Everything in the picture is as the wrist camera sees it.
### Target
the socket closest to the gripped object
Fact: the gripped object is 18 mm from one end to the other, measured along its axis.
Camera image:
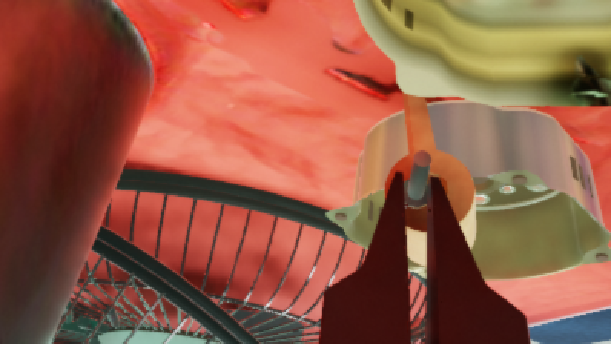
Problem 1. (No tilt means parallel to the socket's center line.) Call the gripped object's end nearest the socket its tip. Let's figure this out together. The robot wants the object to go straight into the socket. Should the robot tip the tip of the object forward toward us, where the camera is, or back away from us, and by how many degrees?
Forward toward us, 3 degrees.

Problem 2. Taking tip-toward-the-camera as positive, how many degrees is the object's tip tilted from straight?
-3 degrees

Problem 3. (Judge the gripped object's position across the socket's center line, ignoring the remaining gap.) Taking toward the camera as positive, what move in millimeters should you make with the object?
-3.2 mm

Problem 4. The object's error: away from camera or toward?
Toward the camera.

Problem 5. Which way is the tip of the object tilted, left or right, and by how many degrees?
Left, 9 degrees

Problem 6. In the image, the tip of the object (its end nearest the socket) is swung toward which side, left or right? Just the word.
left

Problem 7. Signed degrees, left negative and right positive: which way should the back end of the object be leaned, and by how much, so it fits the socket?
-9°

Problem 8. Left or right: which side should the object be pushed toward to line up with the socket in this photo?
right

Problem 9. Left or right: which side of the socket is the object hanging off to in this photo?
left
